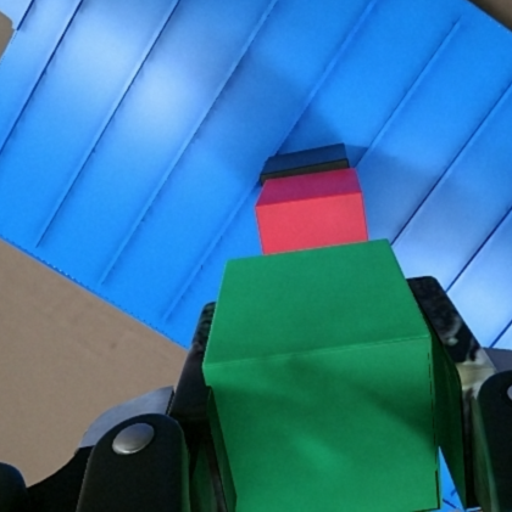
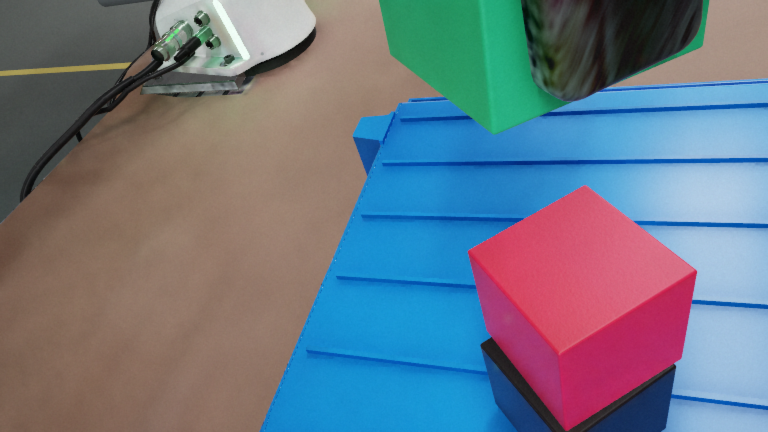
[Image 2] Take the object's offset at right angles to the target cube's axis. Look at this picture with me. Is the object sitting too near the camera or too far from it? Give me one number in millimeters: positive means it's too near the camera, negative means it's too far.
+1.5 mm
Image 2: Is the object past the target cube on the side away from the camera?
No
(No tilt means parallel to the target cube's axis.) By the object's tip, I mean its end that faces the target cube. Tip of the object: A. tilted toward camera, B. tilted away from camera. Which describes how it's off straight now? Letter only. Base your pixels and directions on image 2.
A
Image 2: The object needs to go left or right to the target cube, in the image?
Right
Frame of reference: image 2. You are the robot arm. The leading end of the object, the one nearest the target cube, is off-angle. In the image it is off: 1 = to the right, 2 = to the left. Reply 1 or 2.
2
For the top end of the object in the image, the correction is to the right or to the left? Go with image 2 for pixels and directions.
left
